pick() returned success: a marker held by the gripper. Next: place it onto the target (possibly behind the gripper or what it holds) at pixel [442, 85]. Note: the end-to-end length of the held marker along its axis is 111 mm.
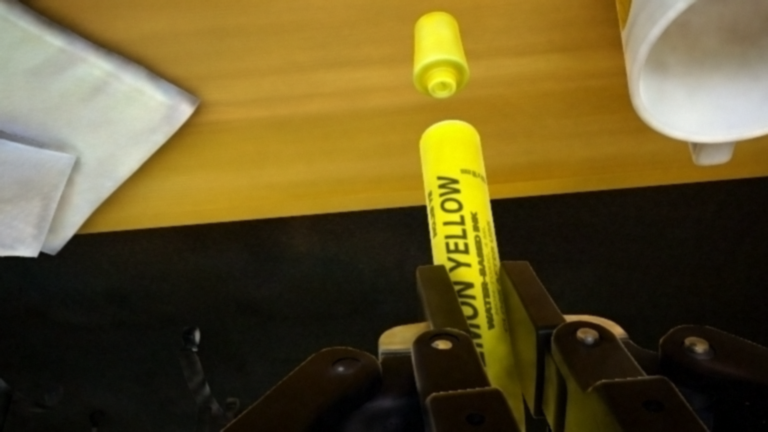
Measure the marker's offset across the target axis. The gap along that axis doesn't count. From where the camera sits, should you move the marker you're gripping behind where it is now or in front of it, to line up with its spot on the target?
Behind
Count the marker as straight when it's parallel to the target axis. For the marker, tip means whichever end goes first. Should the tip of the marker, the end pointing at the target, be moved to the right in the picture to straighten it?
Yes
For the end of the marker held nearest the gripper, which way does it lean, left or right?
right
